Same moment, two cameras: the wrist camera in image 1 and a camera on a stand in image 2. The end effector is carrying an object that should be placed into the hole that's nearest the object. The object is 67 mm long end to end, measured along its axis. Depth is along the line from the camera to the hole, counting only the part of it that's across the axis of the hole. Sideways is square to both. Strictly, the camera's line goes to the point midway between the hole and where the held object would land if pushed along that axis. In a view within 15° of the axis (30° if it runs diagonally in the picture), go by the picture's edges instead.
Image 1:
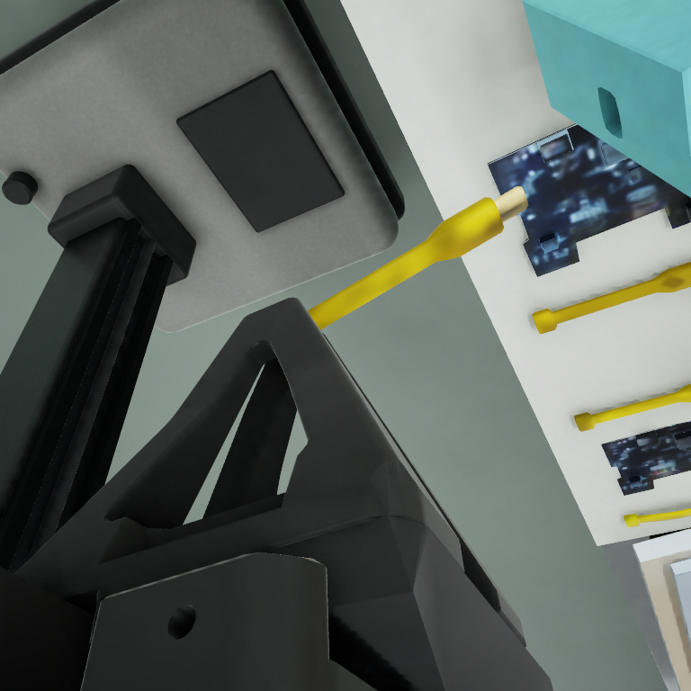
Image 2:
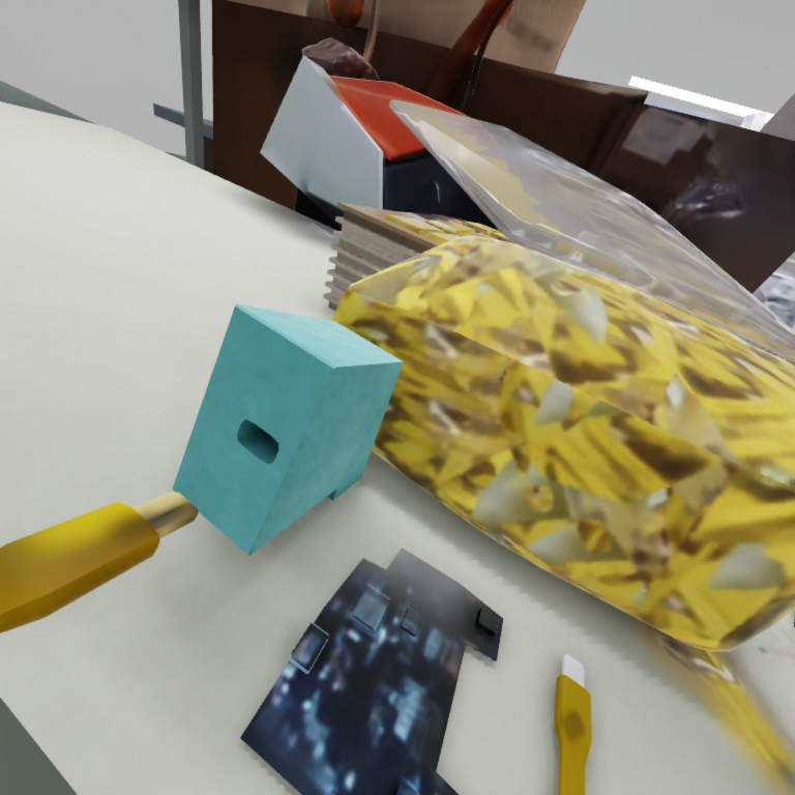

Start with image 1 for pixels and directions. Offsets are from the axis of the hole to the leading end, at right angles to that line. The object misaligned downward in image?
Yes
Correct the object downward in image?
No
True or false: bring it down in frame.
False
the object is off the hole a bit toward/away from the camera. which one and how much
away, 4.8 mm
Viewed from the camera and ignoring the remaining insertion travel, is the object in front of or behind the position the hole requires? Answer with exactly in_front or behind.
behind
